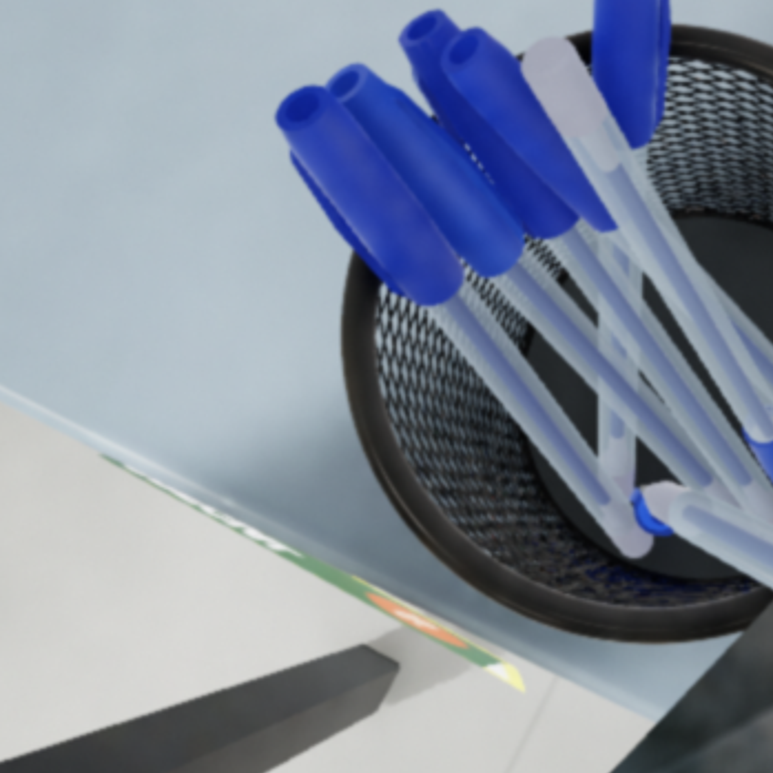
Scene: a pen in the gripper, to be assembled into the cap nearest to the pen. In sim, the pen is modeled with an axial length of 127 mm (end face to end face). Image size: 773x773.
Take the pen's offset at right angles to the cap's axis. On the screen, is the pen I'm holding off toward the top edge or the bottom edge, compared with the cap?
top

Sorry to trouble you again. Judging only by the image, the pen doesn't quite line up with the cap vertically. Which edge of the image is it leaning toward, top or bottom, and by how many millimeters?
Top, 3 mm

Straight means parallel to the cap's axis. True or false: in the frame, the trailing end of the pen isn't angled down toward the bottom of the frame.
False

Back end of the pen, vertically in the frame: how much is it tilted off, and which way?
11°, down

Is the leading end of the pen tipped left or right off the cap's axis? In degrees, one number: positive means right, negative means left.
-21

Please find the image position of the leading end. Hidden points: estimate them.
(640, 488)

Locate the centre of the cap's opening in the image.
(659, 509)

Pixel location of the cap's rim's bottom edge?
(659, 530)

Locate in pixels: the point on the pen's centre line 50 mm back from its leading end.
(754, 546)

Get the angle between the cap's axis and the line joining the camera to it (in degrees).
2°

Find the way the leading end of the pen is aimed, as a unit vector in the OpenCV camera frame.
[-0.34, -0.05, 0.94]

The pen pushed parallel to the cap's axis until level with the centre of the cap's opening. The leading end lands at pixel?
(644, 490)

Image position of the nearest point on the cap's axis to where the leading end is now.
(656, 508)
